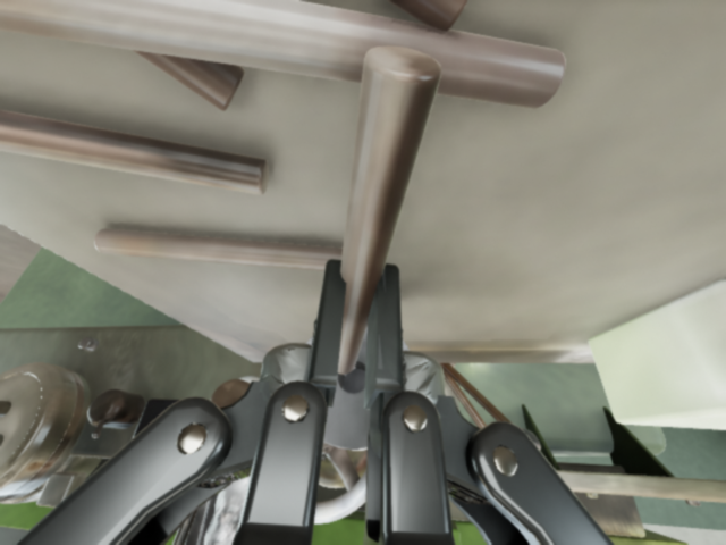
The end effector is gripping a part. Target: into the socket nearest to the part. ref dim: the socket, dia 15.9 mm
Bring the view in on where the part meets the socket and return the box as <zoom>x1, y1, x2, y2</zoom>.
<zoom>280, 320, 400, 440</zoom>
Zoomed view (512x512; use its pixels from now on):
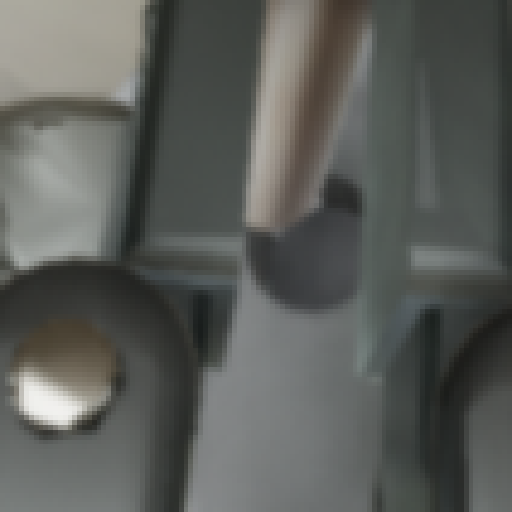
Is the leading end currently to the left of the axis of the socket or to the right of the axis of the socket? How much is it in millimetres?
Left, 3.9 mm
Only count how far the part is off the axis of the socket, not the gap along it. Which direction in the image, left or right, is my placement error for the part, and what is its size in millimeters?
Left, 3.9 mm
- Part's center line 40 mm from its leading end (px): [301, 11]
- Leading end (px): [267, 179]
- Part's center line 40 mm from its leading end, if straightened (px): [200, 56]
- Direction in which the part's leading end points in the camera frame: [-0.13, 0.60, 0.79]
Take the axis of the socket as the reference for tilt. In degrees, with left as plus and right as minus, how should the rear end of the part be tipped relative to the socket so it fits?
+12°
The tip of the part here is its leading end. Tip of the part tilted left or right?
Left
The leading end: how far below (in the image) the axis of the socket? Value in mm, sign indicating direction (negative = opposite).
-4.3
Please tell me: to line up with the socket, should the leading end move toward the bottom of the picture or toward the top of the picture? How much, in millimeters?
Down, 4.3 mm
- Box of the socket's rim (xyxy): [244, 171, 380, 311]
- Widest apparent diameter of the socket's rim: 143 px
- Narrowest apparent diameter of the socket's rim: 134 px
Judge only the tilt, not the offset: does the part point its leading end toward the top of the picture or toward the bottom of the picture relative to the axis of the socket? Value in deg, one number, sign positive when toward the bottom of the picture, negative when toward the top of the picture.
6
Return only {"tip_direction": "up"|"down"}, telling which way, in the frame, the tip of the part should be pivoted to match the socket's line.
{"tip_direction": "up"}
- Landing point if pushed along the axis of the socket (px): [280, 203]
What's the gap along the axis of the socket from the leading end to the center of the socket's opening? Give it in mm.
Unclear from nearly end-on: roughly 8 to 25 mm. A side view would help.
